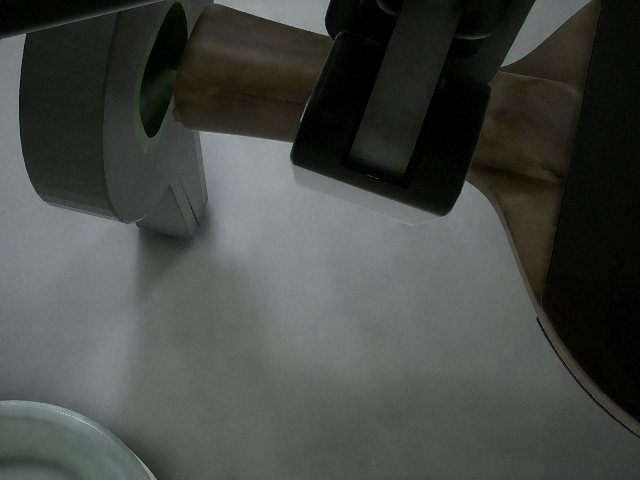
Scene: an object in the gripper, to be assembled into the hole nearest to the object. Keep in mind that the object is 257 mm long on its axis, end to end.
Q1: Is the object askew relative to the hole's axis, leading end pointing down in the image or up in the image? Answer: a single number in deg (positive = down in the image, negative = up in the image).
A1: 1
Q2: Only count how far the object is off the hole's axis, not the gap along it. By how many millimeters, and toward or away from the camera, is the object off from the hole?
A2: 4 mm away from the camera.
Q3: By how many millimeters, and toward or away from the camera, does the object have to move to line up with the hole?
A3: 4 mm toward the camera.
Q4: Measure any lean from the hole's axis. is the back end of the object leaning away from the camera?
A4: no
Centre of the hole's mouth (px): [164, 70]
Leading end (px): [194, 64]
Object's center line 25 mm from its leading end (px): [283, 83]
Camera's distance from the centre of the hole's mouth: 28.2 cm
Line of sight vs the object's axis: 72°
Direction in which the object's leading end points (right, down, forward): [-0.96, -0.22, 0.16]
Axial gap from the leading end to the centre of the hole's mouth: 6 mm
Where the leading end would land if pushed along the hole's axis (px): [171, 59]
